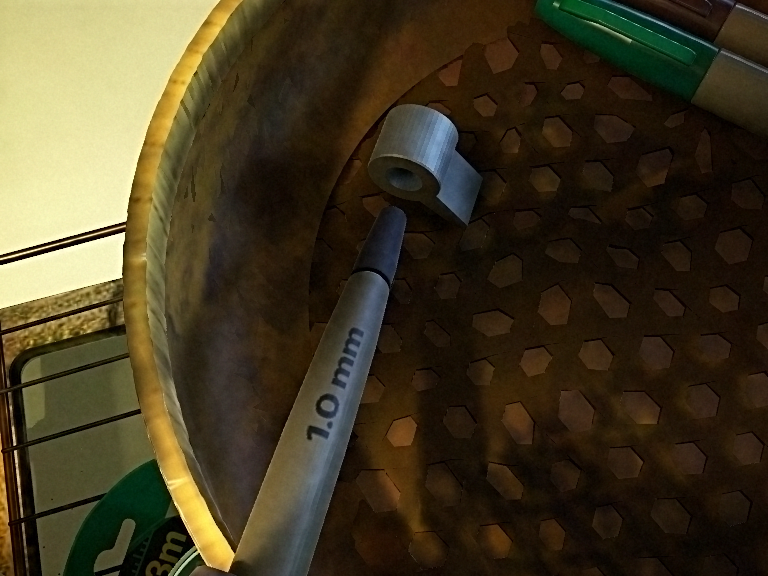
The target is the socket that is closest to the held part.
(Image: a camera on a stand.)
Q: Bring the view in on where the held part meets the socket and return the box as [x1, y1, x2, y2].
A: [290, 100, 500, 310]
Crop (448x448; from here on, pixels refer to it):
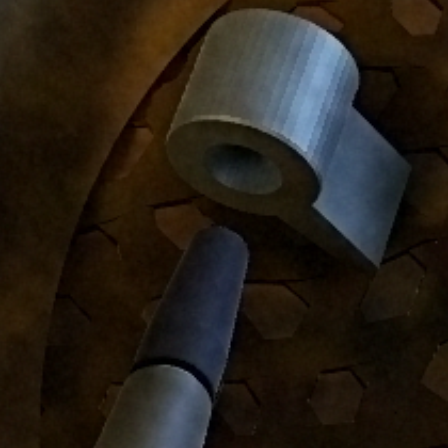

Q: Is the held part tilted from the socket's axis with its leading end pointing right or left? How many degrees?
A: left, 1 degree

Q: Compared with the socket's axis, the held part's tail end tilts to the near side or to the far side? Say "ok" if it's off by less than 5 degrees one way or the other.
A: near side

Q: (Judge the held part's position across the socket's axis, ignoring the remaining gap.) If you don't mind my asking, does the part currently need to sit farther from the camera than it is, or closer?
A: farther

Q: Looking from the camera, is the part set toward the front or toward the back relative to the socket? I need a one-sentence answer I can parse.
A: It is set toward the front.

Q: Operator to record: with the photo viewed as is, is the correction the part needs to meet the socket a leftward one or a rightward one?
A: Leftward
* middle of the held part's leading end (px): (219, 248)
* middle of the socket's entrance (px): (242, 169)
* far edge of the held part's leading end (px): (211, 270)
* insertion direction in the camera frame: [0.31, -0.86, 0.40]
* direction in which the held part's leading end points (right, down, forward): [0.22, -0.68, 0.70]
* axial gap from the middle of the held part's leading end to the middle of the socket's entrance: 12.4 mm
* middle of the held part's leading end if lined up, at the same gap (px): (210, 255)
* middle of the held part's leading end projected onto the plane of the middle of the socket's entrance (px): (251, 161)
